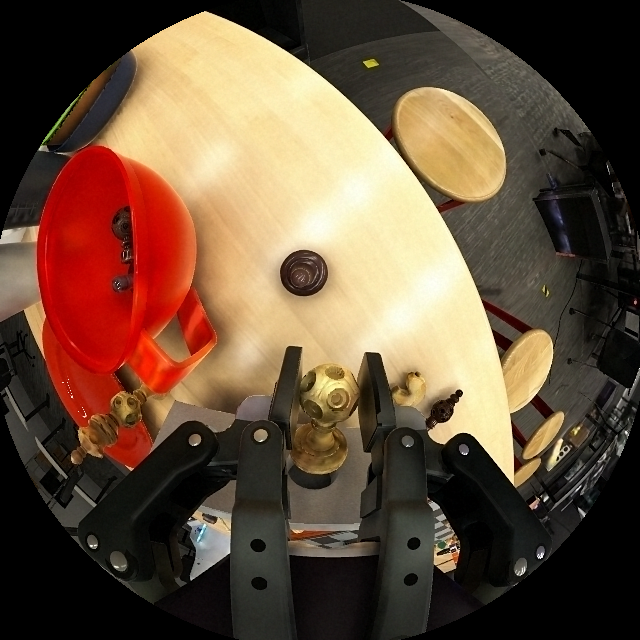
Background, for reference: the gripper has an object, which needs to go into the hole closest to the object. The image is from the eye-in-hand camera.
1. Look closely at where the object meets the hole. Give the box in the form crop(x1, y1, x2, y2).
crop(240, 340, 410, 510)
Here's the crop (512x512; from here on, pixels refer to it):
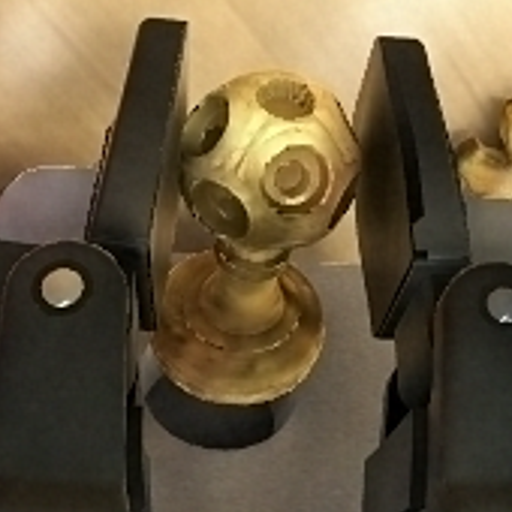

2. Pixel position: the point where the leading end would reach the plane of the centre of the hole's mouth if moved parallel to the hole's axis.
[222, 373]

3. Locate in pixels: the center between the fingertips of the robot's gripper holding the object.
[275, 77]

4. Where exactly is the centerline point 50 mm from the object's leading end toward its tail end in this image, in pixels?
[276, 139]

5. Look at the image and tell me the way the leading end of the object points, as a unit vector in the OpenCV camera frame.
[-0.12, 0.91, 0.41]

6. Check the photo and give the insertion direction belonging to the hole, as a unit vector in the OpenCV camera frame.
[-0.14, 0.84, 0.52]

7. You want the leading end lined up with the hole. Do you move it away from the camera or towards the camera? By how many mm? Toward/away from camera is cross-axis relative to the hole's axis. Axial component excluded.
0 mm

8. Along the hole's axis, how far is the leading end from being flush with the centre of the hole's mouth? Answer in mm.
20 mm

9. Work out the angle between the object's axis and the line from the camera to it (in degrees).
33°

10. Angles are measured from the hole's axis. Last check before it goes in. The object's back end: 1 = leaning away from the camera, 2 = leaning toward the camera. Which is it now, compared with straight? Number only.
1

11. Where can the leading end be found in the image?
[234, 335]

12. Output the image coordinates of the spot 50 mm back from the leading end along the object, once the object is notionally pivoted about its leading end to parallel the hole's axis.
[284, 175]

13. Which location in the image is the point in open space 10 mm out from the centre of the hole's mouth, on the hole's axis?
[227, 356]

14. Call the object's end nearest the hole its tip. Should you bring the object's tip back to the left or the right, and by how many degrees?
The left, 3°

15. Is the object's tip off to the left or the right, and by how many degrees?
The right, 3°

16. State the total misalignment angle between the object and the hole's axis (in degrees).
8°
